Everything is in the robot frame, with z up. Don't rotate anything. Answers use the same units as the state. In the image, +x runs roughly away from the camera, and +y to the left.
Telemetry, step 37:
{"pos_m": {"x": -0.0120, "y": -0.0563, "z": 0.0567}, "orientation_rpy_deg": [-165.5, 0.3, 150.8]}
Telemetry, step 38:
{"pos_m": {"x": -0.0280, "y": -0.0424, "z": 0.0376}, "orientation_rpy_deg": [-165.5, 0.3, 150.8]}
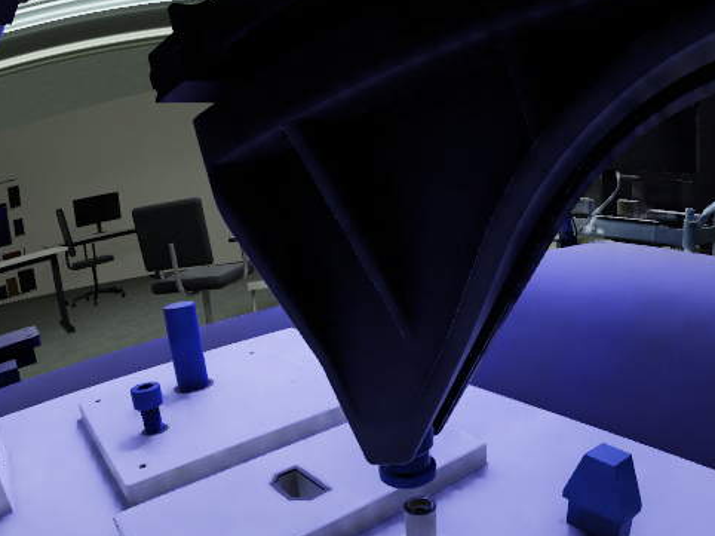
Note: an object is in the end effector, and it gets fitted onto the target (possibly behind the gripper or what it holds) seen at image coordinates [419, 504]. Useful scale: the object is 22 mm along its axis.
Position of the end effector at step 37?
{"x": -0.0120, "y": -0.0563, "z": 0.0567}
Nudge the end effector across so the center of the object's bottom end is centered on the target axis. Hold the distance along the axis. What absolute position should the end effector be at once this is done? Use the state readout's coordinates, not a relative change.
{"x": -0.0311, "y": -0.0451, "z": 0.0376}
